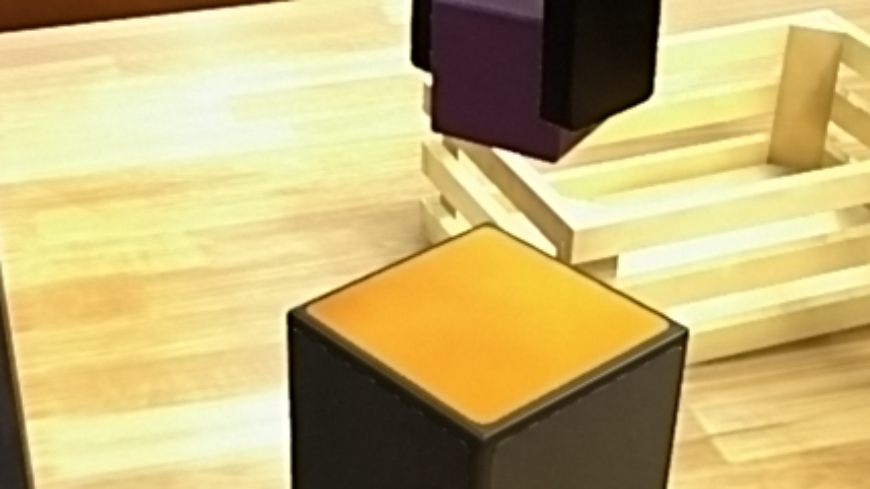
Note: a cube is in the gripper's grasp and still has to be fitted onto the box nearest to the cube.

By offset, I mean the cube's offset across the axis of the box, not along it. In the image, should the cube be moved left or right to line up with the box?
Left

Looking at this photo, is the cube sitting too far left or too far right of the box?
It's sitting too far right.

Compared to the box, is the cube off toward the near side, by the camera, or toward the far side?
Toward the far side, 9 mm.

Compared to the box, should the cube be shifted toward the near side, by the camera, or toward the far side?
Toward the near side, 9 mm.

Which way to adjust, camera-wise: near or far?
Near.

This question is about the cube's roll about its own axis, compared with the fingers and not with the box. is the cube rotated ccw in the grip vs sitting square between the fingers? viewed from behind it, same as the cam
yes

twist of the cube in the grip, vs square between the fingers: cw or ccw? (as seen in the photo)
ccw

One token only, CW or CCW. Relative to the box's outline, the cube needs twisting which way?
CW

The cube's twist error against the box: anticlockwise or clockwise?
The twist error is anticlockwise.
